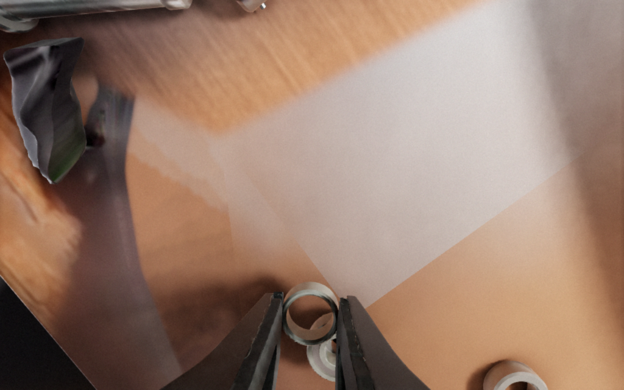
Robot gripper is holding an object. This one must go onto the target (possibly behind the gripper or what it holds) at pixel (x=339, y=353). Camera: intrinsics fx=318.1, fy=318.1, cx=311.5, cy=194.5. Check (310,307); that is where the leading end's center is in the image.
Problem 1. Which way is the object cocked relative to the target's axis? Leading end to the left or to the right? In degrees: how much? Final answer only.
Right, 1°
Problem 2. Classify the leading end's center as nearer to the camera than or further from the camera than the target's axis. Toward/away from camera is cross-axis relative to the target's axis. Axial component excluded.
Nearer
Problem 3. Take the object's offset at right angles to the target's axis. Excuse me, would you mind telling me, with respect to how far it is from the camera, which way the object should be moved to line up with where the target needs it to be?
Farther from the camera
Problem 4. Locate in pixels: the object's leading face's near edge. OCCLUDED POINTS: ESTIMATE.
(309,280)
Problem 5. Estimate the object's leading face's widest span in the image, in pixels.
56 px
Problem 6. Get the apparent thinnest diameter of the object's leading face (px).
53 px
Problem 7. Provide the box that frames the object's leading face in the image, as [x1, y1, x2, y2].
[283, 281, 338, 333]
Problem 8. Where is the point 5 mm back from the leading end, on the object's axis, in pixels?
(310,315)
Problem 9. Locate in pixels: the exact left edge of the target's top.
(306,353)
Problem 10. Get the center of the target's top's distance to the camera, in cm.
11.6 cm
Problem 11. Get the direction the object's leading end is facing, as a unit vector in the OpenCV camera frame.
[0.04, -0.12, 0.99]
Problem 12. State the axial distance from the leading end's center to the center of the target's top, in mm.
1.9 mm
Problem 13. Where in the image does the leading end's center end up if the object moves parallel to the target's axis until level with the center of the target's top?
(310,304)
